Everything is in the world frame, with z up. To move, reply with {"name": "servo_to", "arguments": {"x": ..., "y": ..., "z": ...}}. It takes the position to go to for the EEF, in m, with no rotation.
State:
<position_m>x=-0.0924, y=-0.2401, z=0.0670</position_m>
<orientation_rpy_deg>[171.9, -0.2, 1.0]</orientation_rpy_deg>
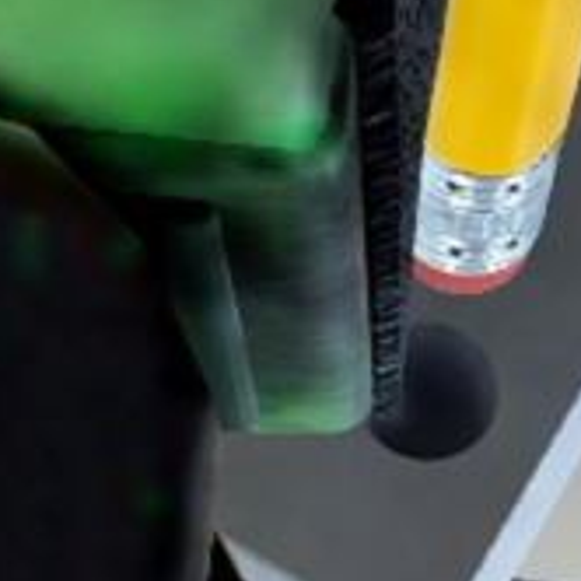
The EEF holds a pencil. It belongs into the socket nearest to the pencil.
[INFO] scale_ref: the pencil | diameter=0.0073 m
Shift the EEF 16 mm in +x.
{"name": "servo_to", "arguments": {"x": -0.0764, "y": -0.2401, "z": 0.0670}}
